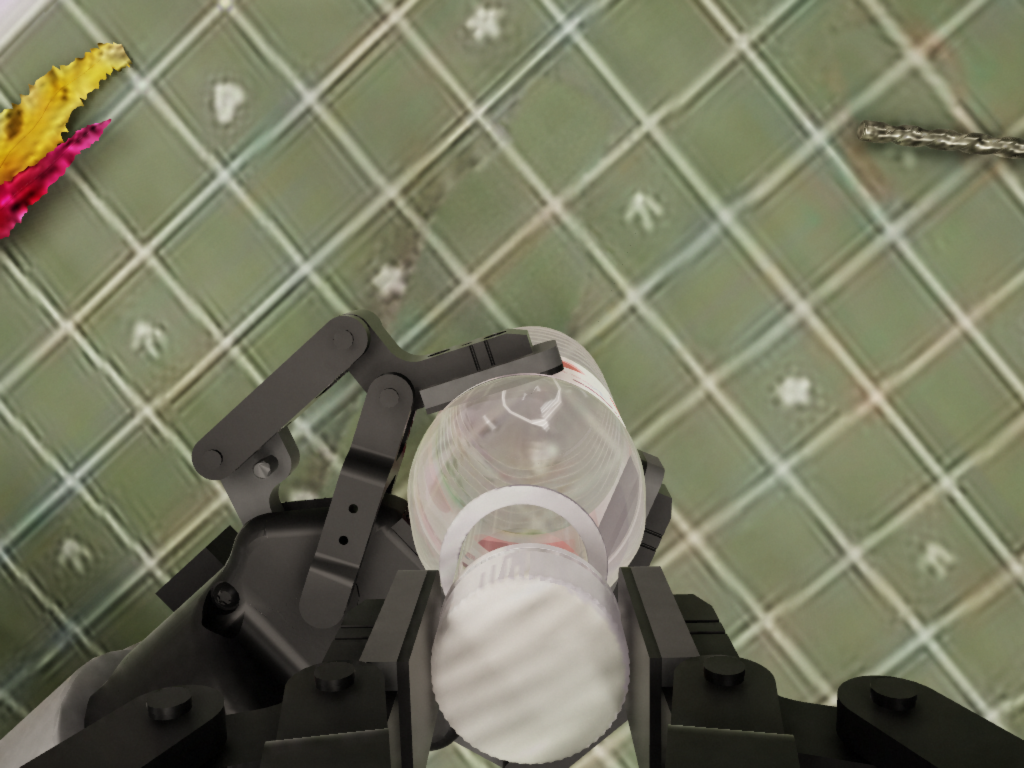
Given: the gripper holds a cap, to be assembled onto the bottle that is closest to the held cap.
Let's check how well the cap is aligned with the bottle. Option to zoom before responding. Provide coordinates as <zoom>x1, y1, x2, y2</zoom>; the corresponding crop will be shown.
<zoom>310, 368, 710, 768</zoom>
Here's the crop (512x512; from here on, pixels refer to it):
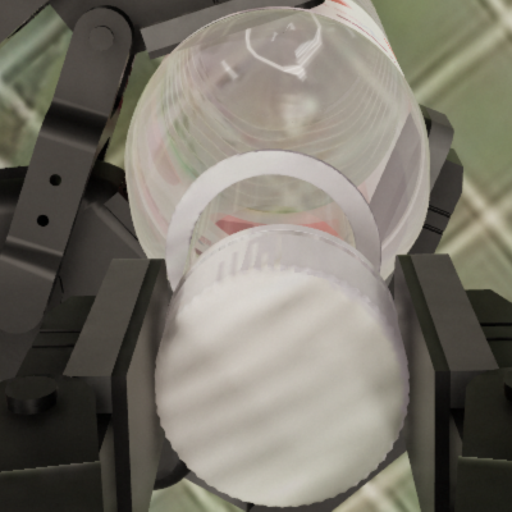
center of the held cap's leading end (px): [282, 336]
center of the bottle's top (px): [273, 255]
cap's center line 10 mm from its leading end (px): [281, 369]
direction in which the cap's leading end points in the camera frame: [0.02, -0.15, 0.99]
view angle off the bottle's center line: 20°
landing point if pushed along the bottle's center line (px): [283, 271]
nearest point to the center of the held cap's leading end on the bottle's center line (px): [270, 318]
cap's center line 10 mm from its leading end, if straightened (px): [281, 369]

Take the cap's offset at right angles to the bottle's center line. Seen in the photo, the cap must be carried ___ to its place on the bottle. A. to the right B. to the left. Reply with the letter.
B

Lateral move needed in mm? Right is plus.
-2 mm

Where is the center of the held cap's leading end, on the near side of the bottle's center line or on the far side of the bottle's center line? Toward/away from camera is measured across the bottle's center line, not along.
far side

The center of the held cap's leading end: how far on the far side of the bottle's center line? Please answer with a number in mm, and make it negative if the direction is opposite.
+2
